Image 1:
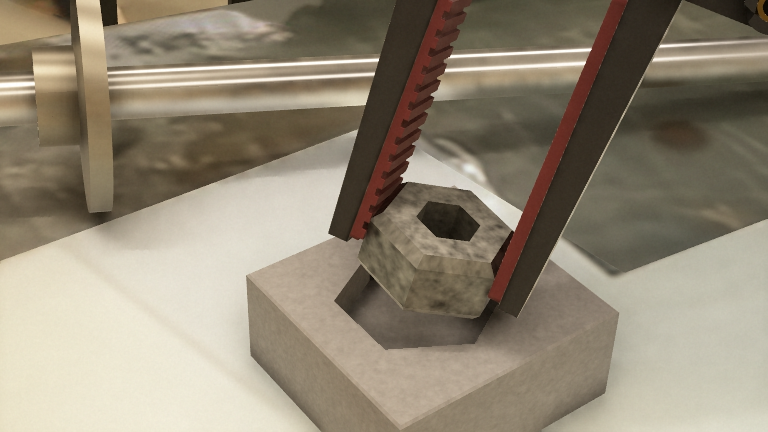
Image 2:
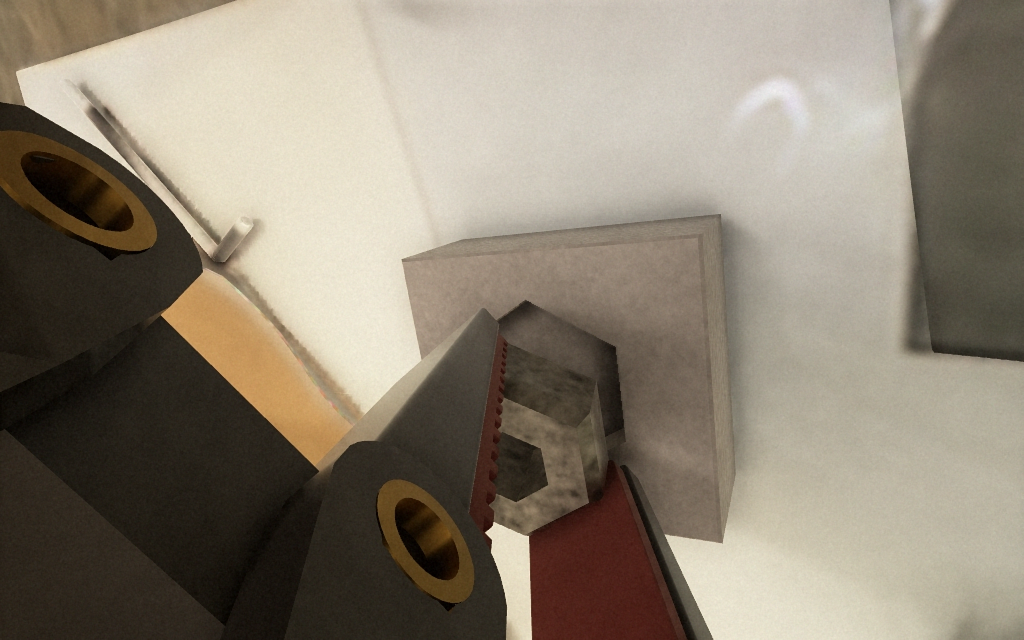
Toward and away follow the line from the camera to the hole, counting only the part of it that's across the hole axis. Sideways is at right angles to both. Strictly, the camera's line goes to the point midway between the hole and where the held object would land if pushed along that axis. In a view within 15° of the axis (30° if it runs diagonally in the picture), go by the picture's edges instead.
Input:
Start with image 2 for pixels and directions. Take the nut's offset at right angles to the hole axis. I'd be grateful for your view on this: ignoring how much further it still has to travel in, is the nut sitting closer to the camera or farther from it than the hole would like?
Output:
farther
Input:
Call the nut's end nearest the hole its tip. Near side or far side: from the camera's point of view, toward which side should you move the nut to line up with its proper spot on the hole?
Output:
Near side
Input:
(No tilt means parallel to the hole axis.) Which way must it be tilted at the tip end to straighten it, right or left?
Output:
right
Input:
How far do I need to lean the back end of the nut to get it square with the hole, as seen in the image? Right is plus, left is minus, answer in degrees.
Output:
-13°
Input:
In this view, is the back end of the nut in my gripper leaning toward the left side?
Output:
No
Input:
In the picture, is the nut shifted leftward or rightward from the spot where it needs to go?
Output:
It's shifted rightward.
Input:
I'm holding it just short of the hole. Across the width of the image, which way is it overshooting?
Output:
To the right.
